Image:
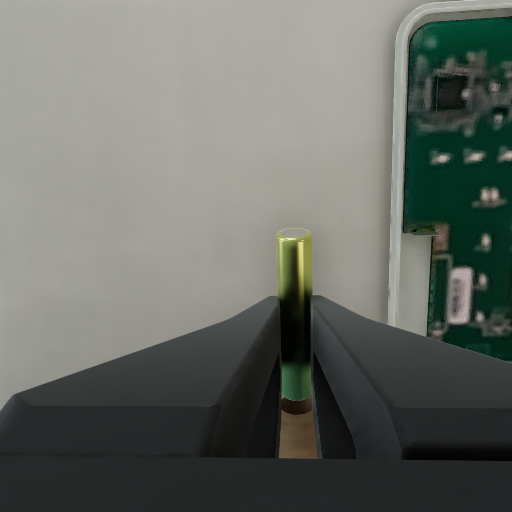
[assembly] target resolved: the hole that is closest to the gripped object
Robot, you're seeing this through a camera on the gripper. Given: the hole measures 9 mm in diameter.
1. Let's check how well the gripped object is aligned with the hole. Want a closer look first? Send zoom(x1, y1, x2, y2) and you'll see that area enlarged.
zoom(210, 270, 420, 480)
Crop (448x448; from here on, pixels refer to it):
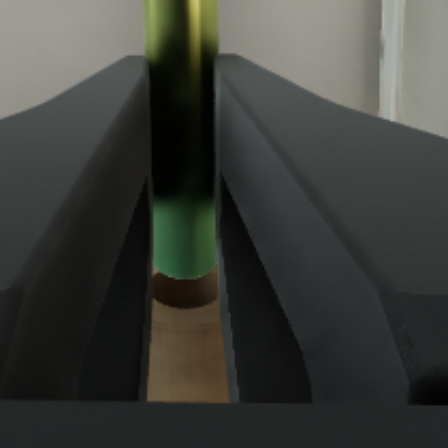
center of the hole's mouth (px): (185, 286)
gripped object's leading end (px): (184, 265)
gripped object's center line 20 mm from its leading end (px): (182, 110)
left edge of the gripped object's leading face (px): (150, 265)
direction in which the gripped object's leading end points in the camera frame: [0.04, 0.93, 0.37]
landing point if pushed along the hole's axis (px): (186, 312)

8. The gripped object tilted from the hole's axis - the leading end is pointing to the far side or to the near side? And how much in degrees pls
5° to the far side

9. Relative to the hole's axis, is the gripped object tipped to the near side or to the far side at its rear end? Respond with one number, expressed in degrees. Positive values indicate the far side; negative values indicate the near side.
-5

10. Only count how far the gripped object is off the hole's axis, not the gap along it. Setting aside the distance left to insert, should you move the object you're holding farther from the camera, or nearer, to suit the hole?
Farther

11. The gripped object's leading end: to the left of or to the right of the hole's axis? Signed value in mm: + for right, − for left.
0.0
